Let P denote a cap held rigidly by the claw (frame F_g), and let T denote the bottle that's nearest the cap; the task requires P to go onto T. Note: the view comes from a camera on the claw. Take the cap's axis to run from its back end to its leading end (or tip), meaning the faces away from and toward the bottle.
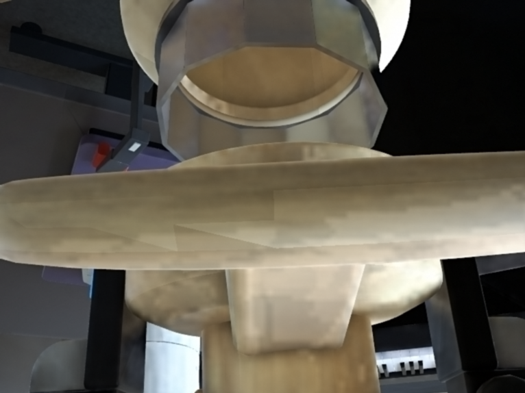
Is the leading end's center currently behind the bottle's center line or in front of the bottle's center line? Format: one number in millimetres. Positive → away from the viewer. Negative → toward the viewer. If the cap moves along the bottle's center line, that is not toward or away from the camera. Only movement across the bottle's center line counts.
-4.4

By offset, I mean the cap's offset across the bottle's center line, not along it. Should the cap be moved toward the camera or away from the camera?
away from the camera

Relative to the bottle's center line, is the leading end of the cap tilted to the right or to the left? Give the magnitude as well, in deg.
left, 1.2°

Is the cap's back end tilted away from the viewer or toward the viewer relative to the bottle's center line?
away
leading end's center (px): (276, 208)
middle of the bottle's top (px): (271, 127)
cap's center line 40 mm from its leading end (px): (290, 380)
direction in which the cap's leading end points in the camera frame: [-0.06, -0.92, 0.38]
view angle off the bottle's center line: 51.2°
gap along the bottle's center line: 28.7 mm
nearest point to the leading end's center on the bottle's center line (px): (276, 217)
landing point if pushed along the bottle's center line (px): (271, 117)
